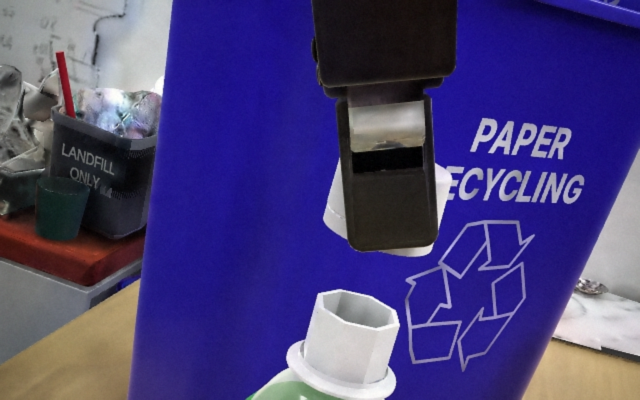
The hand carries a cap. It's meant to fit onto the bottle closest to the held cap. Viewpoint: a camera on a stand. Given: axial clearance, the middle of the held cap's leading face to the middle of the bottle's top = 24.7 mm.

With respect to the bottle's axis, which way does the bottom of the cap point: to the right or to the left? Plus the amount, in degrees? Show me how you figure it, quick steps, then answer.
Bottom at (377, 233)
10 mm back along its center line: (387, 198)
If it were straight, that would be at (387, 198)
The difference has a component of 0.3 px to the right
At about 3.83 px/mm, that's 0.3 / 3.83 = 0.1 mm
Its upper end leans asin(0.1 / 10) = 1° that way, so its bottom points to the left
Answer: Left, 1 deg

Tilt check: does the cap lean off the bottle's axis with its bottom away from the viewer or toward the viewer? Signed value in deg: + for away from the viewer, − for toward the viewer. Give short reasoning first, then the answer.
If it were straight, the cap would be seen about 73° from end-on
It's seen about 73° from end-on
Its upper end leans 73 - 73 = 0°
Answer: 0

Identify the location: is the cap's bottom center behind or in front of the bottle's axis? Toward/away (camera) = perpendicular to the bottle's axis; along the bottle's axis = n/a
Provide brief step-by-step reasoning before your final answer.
Bottom at (377, 233), bottle at (358, 309)
Gap along the axis ≈ 24.7 mm
Pushed straight on, it lands at (353, 316)
Its miss has a component of 8.8 px toward the viewer
Scale that way ≈ 1.41 px/mm
Offset = 8.8 / 1.41 = 6.2 mm
Answer: In front
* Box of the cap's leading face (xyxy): [323, 212, 431, 257]
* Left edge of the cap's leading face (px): (323, 217)
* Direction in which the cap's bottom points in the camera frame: [-0.25, 0.93, 0.27]
